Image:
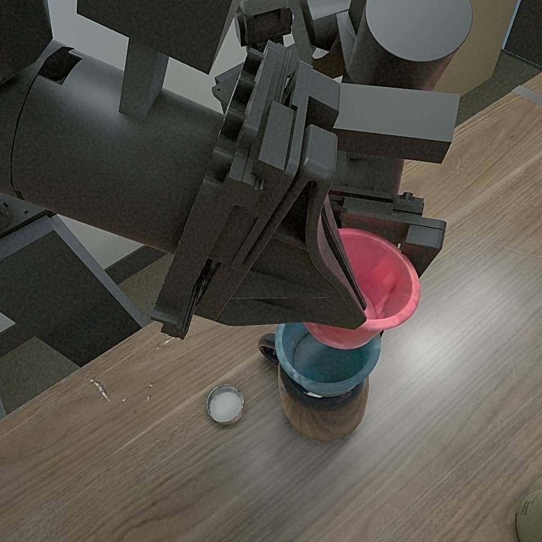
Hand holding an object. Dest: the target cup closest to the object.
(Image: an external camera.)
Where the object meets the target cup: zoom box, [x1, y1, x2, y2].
[240, 240, 440, 440]
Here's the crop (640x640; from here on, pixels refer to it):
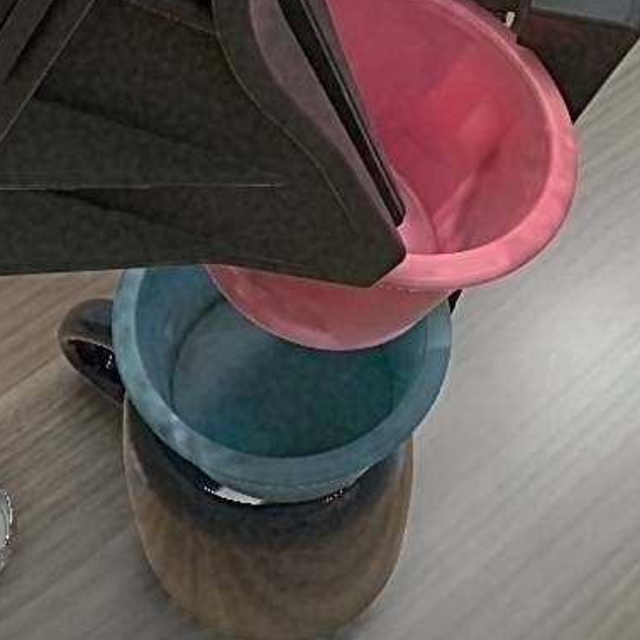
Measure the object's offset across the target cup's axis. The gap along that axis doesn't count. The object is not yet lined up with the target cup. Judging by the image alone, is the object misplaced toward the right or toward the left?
Toward the right
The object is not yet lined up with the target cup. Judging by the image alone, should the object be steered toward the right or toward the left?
Toward the left
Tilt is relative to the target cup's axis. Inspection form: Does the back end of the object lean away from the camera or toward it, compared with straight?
The back end leans 5° away from the camera.
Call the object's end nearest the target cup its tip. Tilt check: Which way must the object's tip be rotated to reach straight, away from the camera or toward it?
The tip must be rotated 5° away from the camera.
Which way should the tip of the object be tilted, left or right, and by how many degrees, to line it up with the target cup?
Right, 16 degrees
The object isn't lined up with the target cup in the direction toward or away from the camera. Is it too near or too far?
Too far
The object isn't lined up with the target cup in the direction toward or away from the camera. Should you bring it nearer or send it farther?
Nearer
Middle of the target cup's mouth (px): (278, 316)
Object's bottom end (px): (316, 235)
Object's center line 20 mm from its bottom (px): (346, 184)
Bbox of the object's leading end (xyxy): [191, 130, 438, 352]
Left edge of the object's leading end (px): (192, 213)
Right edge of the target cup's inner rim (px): (427, 320)
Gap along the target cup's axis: 30.9 mm
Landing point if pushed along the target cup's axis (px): (314, 295)
